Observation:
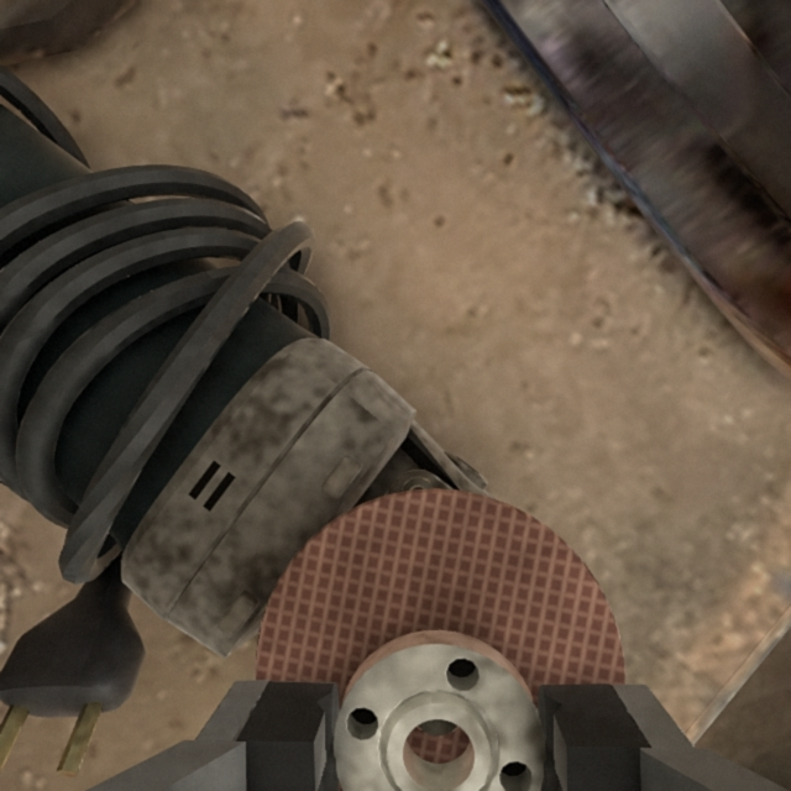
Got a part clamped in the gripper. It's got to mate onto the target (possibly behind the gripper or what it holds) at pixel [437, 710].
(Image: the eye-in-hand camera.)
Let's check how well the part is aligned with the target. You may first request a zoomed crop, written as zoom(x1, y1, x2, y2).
zoom(280, 441, 630, 791)
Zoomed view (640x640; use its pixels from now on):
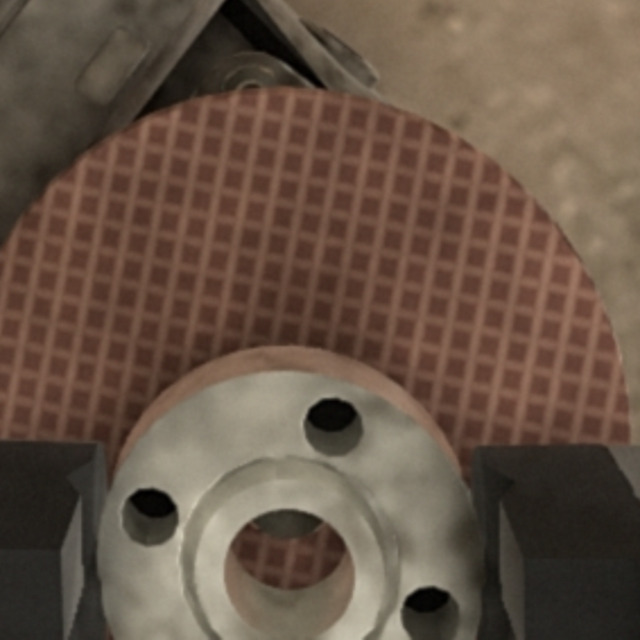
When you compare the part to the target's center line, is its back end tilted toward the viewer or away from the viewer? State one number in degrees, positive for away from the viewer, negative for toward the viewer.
0
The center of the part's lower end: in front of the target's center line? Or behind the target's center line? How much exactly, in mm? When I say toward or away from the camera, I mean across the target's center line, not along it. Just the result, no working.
behind, 2 mm
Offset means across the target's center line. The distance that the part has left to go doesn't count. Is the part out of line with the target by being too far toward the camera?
No
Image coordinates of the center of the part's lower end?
(288, 528)
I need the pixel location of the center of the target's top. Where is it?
(286, 492)
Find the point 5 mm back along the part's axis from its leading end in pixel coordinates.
(289, 566)
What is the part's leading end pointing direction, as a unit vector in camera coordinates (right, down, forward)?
[0.06, 0.01, 1.00]
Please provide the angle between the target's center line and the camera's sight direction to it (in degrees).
28 deg
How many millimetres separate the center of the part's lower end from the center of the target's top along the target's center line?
1 mm
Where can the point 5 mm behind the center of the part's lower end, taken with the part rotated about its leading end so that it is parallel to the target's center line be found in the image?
(288, 566)
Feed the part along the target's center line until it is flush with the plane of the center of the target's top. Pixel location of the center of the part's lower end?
(288, 519)
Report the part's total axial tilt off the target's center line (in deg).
1 deg
